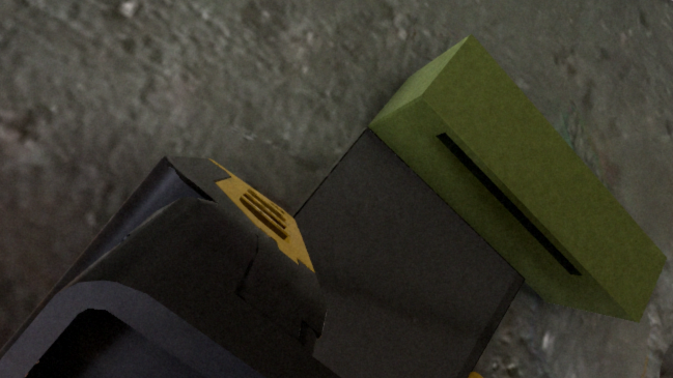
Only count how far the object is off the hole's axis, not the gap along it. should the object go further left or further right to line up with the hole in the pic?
further right

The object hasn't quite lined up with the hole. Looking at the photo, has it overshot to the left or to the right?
It has overshot to the left.

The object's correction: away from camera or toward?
Away from the camera.

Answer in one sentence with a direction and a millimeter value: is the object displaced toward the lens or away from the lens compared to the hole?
It is displaced 13.1 mm toward the lens.

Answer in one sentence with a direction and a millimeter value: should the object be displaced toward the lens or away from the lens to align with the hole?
It should be displaced 13.1 mm away from the lens.
